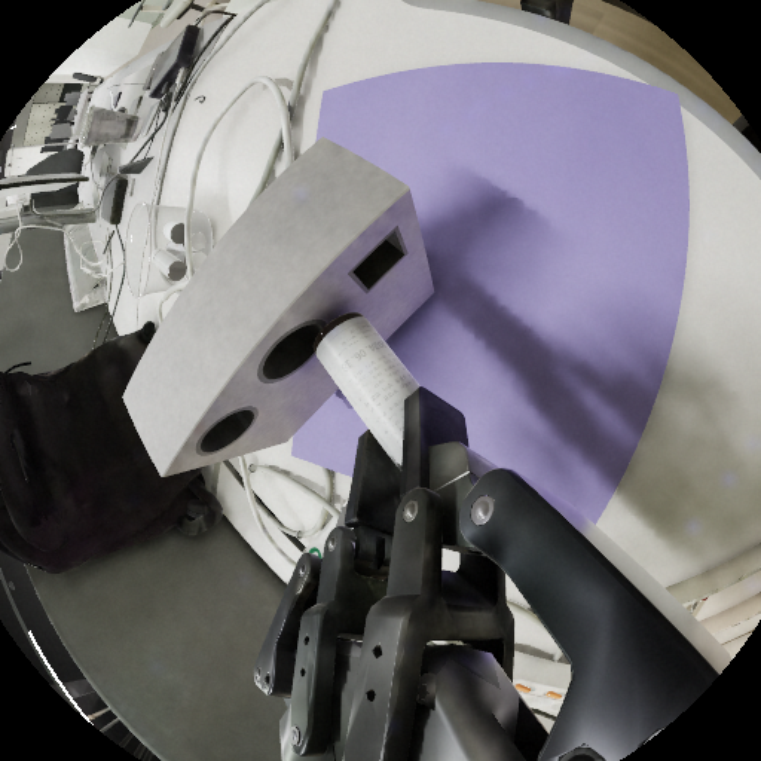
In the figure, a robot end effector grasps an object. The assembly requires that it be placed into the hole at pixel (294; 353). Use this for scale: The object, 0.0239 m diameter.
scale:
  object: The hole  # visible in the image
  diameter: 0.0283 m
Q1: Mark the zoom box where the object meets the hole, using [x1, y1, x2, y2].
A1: [240, 210, 470, 440]
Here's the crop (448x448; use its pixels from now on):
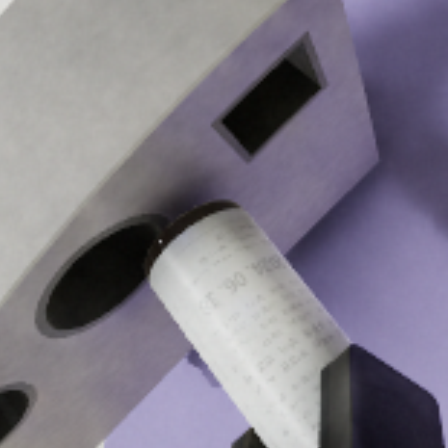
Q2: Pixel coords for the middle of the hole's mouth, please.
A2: x=106, y=279
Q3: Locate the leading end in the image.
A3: x=190, y=237
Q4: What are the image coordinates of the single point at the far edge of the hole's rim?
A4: x=128, y=296
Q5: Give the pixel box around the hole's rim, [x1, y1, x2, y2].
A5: [45, 223, 163, 330]
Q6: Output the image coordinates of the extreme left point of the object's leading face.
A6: x=143, y=272
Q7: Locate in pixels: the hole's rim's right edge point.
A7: x=160, y=229
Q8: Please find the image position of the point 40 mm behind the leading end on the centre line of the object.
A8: x=312, y=397
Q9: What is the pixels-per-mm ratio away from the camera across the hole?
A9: 2.2
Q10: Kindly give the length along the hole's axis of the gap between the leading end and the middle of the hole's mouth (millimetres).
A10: 3 mm
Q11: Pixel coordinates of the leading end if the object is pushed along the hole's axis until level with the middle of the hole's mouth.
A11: x=180, y=227
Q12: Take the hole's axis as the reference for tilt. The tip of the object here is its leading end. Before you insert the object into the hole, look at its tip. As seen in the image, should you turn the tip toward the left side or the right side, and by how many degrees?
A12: The left side, 6 degrees
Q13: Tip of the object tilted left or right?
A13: Right
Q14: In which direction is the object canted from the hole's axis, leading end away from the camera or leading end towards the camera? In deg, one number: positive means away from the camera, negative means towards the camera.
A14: 2
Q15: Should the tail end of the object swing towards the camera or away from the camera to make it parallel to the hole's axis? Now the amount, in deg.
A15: Away, 2 degrees
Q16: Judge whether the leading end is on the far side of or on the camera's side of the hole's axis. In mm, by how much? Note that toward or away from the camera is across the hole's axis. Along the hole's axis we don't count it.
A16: Far side, 5 mm
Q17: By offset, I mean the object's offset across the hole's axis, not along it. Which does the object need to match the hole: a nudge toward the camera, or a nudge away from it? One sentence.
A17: It needs a nudge toward the camera.
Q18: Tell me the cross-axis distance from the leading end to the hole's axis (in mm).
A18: 19 mm
